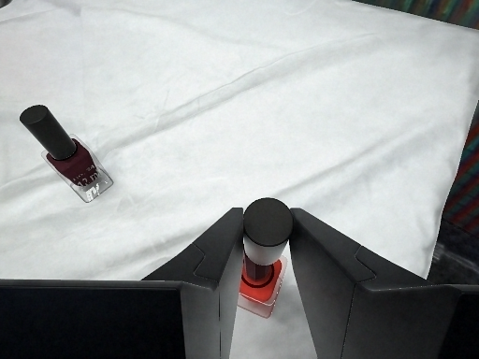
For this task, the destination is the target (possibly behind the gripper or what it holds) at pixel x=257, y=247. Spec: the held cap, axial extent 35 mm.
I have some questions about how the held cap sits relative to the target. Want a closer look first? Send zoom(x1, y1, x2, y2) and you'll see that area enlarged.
zoom(210, 180, 320, 290)
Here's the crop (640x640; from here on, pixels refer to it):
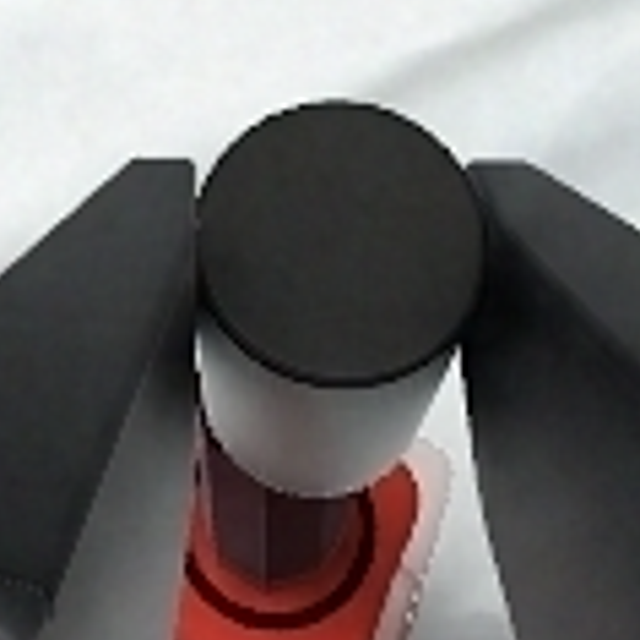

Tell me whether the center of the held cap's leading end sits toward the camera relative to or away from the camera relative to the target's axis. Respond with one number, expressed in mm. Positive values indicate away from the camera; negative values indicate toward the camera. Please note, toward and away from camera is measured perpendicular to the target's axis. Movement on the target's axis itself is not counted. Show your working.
Leading end at [314, 380], target at [275, 393]
Gap along the axis ≈ 1.4 mm
Pushed straight on, it lands at [313, 387]
Its miss has a component of 8.5 px away from the camera
Scale that way ≈ 12.83 px/mm
Offset = 8.5 / 12.83 = 0.7 mm
Answer: 0.7

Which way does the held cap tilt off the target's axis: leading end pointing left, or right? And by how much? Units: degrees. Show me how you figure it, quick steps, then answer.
Leading end at [314, 380]
30 mm back along its center line: [335, 260]
If it were straight, that would be at [325, 190]
The difference has a component of 11.9 px right
At about 16.94 px/mm, that's 11.9 / 16.94 = 0.7 mm
Its top leans asin(0.7 / 30) = 1° that way, so its leading end points left
Answer: 1° left

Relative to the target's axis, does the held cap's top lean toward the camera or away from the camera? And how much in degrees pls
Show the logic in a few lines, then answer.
If it were straight, the held cap would be seen about 22° from end-on
It's seen about 13° from end-on
Its top leans 22 - 13 = 9° toward the camera, so its leading end points away from the camera
Answer: 9° toward
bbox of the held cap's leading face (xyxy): [201, 269, 427, 497]
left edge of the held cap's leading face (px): [201, 373]
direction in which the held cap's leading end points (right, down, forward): [0.03, 0.43, 0.90]
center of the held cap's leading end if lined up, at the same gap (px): [275, 386]
